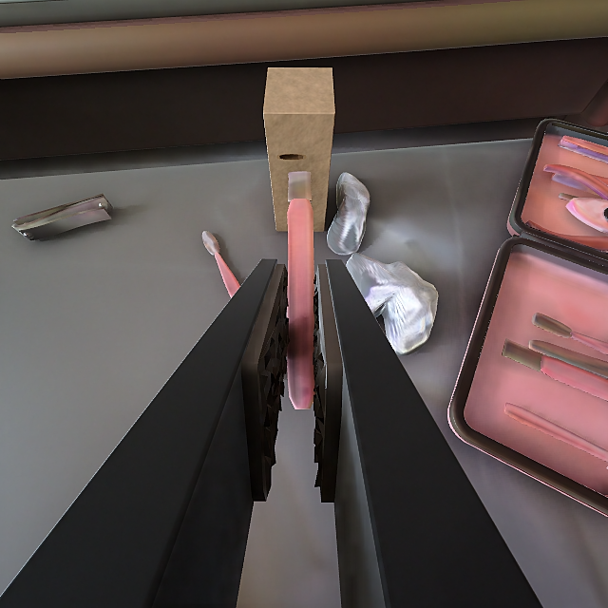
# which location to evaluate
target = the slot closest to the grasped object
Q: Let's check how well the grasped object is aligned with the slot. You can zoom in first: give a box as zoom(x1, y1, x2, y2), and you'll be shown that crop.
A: zoom(230, 120, 340, 230)
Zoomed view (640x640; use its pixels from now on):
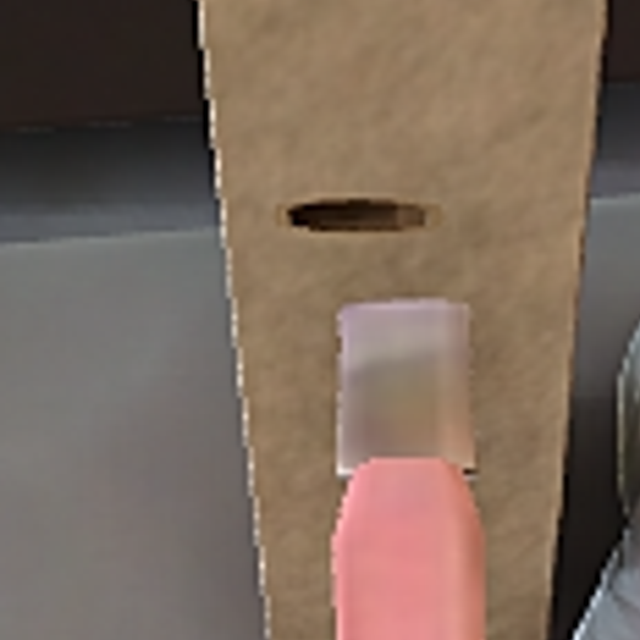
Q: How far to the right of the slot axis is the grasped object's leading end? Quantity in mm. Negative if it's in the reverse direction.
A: 3.3
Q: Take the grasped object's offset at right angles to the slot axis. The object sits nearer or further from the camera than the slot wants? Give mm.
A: Nearer, 1.9 mm.
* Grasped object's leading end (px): (404, 309)
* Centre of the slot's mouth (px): (358, 216)
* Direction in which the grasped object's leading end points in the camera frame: [-0.02, -0.89, 0.46]
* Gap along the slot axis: 11.4 mm
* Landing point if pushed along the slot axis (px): (406, 194)
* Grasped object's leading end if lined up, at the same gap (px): (354, 331)
